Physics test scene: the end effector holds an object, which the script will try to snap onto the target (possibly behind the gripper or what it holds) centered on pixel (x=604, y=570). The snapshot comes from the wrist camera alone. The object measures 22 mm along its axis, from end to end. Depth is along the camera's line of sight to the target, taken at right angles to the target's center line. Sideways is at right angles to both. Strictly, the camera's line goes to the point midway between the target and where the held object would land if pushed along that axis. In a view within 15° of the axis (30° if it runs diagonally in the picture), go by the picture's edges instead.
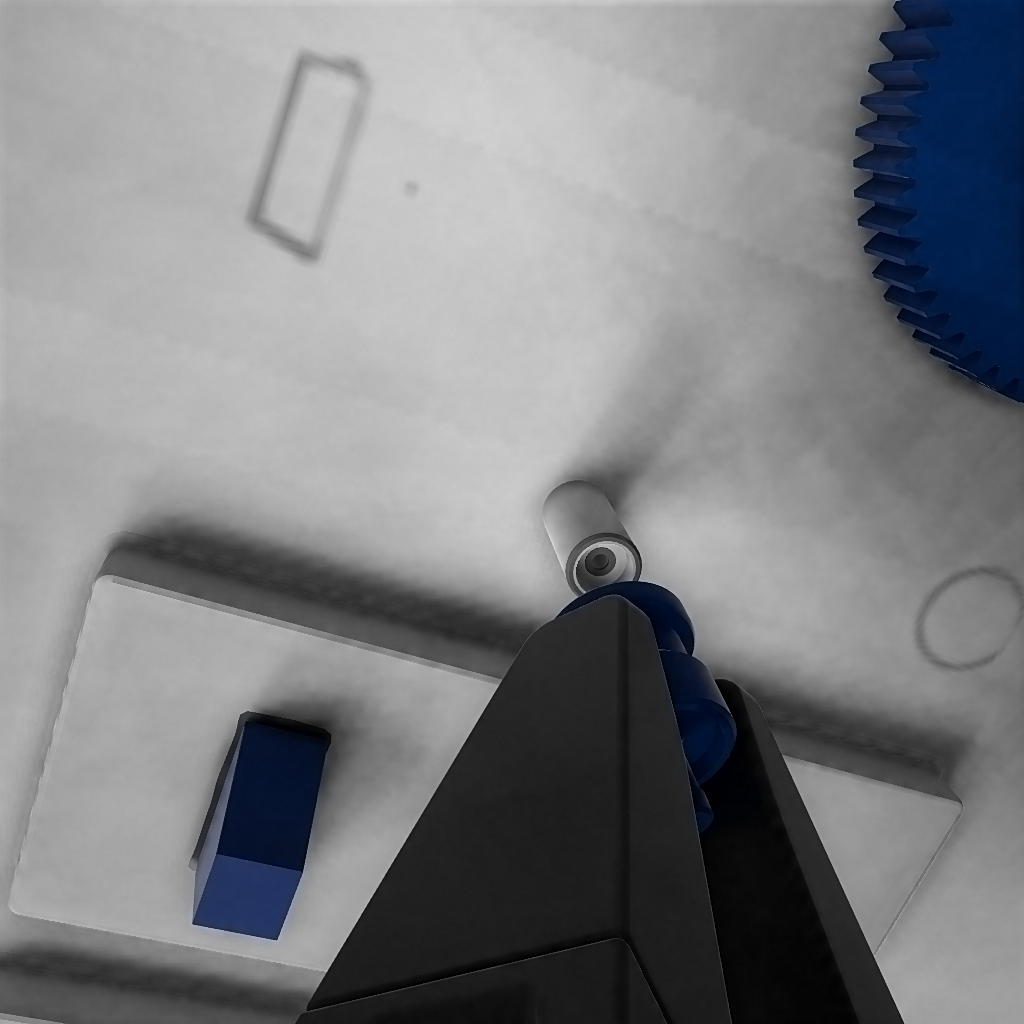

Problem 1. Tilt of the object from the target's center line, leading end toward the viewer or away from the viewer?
Toward

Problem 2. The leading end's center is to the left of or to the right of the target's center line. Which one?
Left

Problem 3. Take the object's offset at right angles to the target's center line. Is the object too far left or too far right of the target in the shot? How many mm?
Left, 2.0 mm

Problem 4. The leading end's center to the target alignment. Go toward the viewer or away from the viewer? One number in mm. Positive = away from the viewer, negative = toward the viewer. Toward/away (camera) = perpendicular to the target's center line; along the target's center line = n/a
-0.1

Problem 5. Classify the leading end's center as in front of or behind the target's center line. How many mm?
0.1 mm behind
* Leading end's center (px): (613, 635)
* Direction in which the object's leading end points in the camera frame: [-0.21, -0.59, 0.78]
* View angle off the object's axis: 47°
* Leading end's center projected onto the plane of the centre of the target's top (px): (588, 579)
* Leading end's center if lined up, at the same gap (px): (632, 625)
